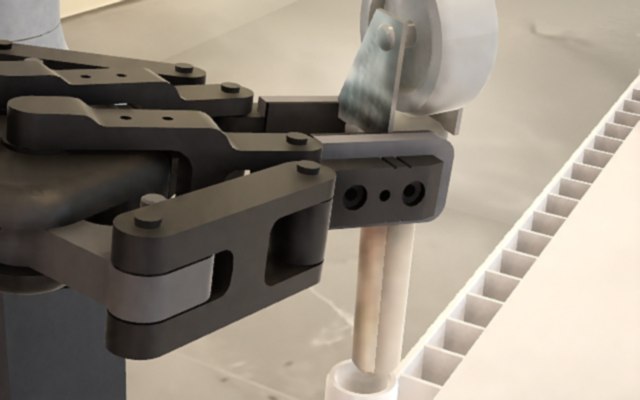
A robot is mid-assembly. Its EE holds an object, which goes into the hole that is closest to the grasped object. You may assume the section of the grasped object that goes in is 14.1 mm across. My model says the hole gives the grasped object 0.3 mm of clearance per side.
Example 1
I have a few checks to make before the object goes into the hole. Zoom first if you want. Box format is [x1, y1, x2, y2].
[240, 170, 470, 400]
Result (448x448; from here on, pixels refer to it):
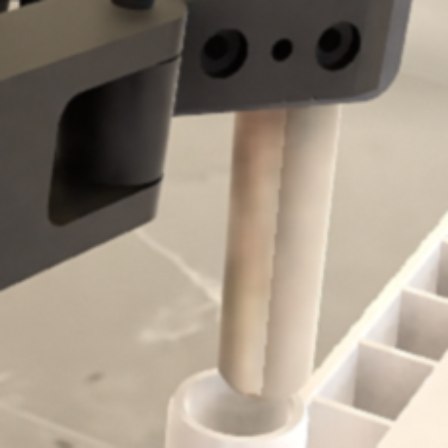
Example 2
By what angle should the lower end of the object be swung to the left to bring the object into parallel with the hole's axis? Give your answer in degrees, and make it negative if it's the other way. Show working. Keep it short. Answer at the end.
Lower end at [261, 382]
30 mm back along its center line: [278, 199]
If it were straight, that would be at [278, 200]
The difference has a component of 0.5 px to the right
At about 7.27 px/mm, that's 0.5 / 7.27 = 0.1 mm
Its upper end leans asin(0.1 / 30) = 0° that way
So: 0
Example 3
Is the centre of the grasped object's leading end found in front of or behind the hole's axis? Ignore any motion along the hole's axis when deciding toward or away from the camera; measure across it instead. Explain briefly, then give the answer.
Lower end at [261, 382], hole at [239, 403]
Gap along the axis ≈ 3.1 mm
Pushed straight in, it lands at [259, 400]
Its miss has a component of 5.3 px away from the viewer
Scale that way ≈ 3.96 px/mm
Offset = 5.3 / 3.96 = 1.3 mm
So: behind
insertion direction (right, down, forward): [-0.06, 0.90, 0.43]
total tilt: 1 degree
